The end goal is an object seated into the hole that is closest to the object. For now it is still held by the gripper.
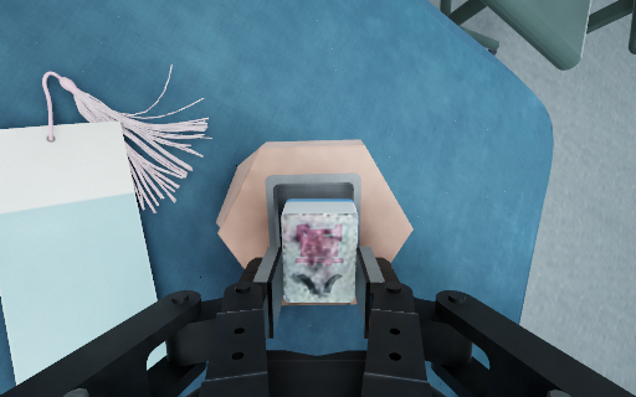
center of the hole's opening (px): [314, 231]
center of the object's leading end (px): [319, 240]
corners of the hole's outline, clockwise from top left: [272, 184], [353, 182], [353, 276], [278, 277]
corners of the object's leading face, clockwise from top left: [285, 198], [354, 198], [351, 280], [287, 279]
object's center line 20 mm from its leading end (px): [319, 259]
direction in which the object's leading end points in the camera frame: [0.01, -0.28, 0.96]
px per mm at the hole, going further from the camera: 1.9
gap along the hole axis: 0.3 mm
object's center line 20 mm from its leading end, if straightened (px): [319, 259]
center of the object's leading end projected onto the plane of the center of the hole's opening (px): [319, 240]

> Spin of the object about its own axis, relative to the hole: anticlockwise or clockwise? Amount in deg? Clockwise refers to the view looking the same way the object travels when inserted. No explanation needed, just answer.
clockwise, 1.7 degrees

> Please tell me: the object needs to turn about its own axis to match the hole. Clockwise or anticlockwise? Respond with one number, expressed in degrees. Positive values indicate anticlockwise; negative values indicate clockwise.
1.7

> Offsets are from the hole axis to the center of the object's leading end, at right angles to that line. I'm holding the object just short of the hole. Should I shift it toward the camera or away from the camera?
I should shift it toward the camera.

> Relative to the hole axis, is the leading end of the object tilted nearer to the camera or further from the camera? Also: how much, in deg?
further, 0.4 degrees

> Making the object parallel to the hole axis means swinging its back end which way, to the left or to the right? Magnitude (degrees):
left, 0.5 degrees

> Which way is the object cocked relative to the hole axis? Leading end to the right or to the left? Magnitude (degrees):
left, 0.5 degrees

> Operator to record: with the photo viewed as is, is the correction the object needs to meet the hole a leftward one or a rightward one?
Leftward

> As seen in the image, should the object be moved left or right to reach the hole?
Left
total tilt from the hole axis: 0.6 degrees
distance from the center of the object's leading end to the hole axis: 5.2 mm
